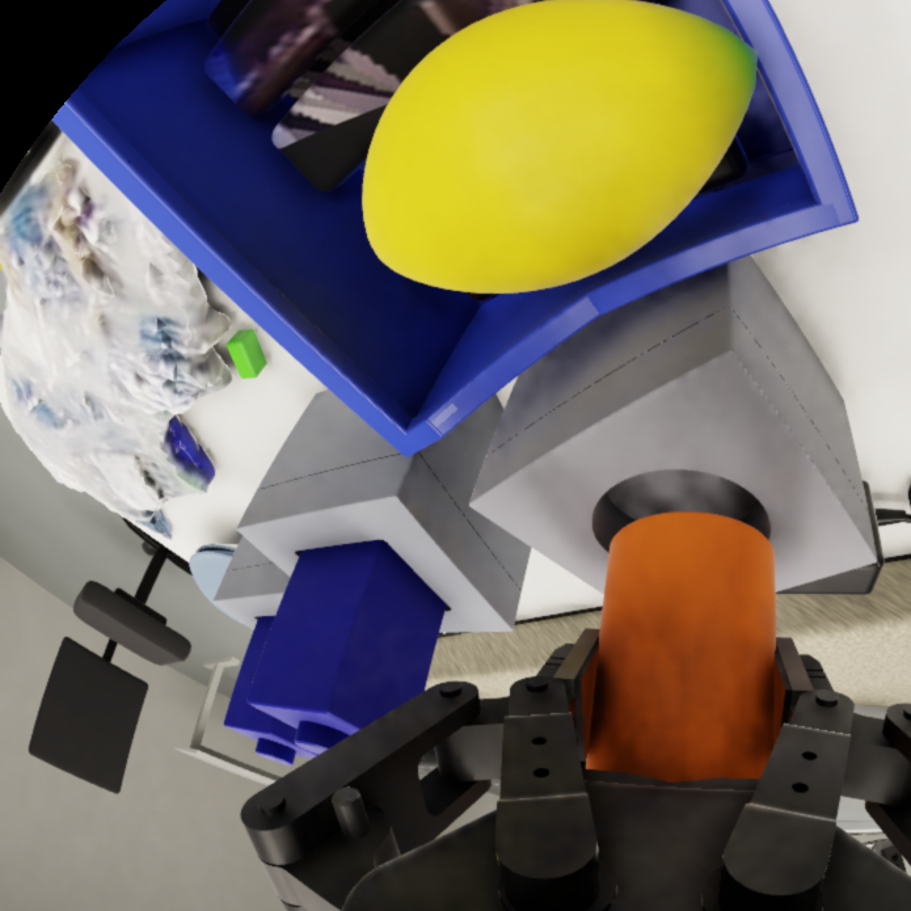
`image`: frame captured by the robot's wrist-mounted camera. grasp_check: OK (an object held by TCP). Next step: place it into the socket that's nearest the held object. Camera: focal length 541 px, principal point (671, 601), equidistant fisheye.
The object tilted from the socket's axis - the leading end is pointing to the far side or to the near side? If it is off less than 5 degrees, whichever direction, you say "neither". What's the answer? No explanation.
Near side

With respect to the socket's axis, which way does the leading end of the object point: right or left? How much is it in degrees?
0 degrees

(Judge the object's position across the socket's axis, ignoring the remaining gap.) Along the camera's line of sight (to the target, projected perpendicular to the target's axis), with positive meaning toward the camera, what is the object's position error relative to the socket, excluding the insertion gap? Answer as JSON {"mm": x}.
{"mm": -3.4}

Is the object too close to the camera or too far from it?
Too far

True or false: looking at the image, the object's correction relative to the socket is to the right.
False

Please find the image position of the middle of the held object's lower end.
(692, 554)

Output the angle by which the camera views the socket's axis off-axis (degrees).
53 degrees

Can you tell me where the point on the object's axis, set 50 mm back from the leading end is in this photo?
(683, 724)

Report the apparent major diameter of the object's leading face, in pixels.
164 px

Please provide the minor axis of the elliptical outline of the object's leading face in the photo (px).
78 px

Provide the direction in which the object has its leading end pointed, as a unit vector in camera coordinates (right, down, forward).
[0.06, -0.92, 0.39]

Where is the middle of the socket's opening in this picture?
(680, 531)

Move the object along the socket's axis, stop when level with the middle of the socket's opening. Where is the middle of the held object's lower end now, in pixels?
(692, 539)

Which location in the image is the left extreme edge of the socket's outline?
(592, 527)
